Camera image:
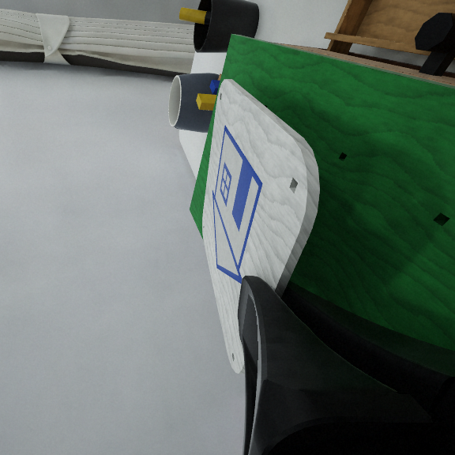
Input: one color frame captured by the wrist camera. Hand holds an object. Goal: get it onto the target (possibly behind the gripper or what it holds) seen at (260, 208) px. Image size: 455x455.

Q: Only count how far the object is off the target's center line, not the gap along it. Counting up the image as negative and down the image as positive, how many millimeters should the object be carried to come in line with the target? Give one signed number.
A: -4.7 mm
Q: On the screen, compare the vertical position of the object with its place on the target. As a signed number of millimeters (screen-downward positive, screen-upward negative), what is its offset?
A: +4.7 mm
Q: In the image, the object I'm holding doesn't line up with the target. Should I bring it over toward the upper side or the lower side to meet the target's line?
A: upper
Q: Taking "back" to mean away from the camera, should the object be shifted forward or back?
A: back
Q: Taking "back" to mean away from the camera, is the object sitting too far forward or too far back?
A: too far forward
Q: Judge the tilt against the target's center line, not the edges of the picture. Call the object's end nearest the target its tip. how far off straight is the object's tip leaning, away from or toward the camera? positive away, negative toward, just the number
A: -12°
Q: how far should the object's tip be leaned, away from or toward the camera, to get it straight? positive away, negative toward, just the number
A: +12°
